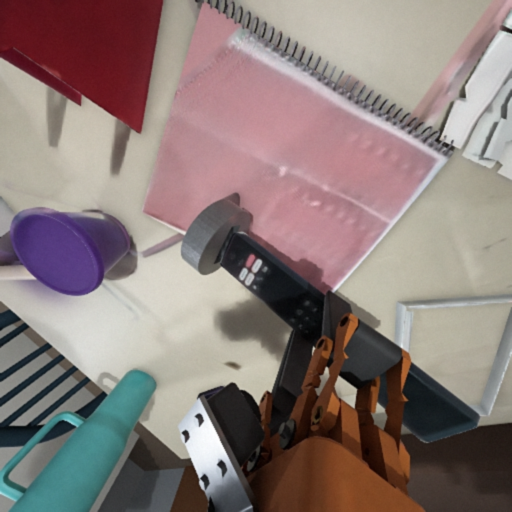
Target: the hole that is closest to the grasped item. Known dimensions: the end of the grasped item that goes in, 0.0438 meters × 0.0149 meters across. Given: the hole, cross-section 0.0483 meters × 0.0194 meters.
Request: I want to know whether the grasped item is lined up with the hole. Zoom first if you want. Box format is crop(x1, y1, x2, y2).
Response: crop(200, 190, 370, 360)
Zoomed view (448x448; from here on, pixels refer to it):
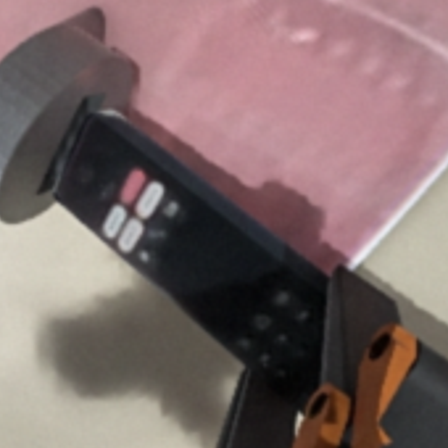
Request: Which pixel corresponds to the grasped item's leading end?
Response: [77, 150]
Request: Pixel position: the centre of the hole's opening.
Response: [70, 144]
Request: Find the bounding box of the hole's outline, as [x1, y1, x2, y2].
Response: [33, 91, 108, 197]
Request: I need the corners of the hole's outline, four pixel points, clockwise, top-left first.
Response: [83, 96], [108, 91], [60, 185], [33, 197]
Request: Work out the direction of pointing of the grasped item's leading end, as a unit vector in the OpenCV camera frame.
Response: [-0.75, -0.60, 0.27]
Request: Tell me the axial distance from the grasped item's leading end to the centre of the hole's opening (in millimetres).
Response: 3.9
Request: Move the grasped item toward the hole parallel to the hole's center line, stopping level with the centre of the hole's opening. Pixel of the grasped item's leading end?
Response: [70, 144]
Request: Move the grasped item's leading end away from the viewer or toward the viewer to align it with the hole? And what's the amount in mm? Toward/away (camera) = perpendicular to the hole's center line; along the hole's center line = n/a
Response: Can't tell exactly from this view: probably between 9.0 mm toward and 4.0 mm away. A closer look or another angle would help.
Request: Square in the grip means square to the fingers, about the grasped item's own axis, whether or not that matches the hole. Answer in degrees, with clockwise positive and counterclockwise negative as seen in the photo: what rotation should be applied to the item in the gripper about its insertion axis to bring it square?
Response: +6.2°
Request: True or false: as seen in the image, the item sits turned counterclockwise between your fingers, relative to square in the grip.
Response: True
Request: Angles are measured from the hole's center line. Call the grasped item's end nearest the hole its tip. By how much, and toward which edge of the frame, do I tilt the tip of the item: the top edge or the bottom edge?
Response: 2.2° toward the bottom edge
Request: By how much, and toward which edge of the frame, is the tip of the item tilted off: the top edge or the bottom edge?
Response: 2.2° toward the top edge
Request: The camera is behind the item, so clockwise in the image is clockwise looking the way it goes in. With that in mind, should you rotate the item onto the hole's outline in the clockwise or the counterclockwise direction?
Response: Rotate it in the clockwise direction.
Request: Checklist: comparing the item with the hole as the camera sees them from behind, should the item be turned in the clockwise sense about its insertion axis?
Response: Yes
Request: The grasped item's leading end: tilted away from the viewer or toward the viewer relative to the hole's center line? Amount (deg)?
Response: 3.2° away
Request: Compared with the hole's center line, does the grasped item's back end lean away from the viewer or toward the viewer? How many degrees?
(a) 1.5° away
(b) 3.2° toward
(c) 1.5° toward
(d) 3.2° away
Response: b
